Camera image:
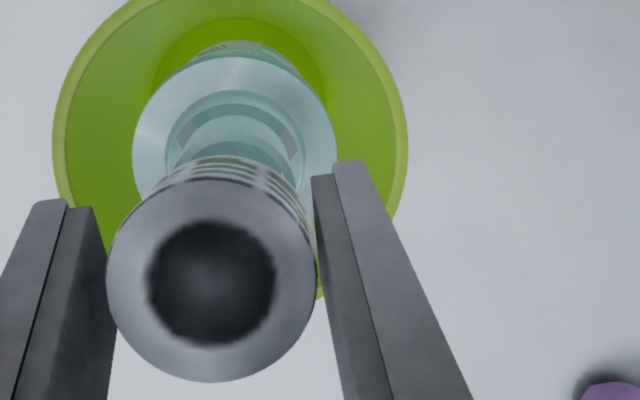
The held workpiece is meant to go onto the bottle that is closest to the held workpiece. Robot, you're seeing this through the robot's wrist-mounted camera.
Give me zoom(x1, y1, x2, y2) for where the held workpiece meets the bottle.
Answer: zoom(60, 80, 360, 380)
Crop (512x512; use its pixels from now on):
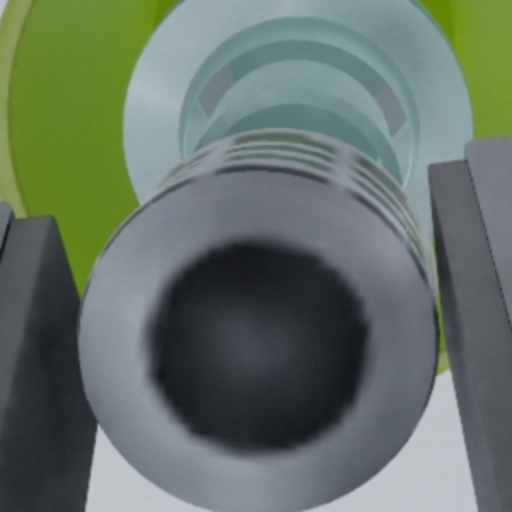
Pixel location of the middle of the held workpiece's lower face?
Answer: (280, 284)
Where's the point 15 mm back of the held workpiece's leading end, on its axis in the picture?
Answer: (267, 322)
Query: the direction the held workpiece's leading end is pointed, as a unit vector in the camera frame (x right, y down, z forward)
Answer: [-0.06, -0.13, 0.99]
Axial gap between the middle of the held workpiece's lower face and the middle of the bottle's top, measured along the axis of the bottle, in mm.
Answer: Hard to tell from nearly end-on: about 0 to 11 mm. A look from the side would help.
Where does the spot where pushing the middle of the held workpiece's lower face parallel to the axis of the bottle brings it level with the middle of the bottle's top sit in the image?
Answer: (282, 260)
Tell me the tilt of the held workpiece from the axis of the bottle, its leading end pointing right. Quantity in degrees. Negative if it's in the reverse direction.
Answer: 2
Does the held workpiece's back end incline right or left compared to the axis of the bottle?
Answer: Left
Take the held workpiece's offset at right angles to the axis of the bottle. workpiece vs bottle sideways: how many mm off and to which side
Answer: 1.3 mm, left
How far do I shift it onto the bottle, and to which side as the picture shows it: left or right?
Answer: 1.3 mm to the right
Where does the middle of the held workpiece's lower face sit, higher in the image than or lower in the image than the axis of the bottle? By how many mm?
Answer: 6.2 mm lower
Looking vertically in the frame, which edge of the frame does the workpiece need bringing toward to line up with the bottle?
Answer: The top edge
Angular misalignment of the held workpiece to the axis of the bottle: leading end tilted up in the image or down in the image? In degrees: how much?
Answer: 6 degrees down
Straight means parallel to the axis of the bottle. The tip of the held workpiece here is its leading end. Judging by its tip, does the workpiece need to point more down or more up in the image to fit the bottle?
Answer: up
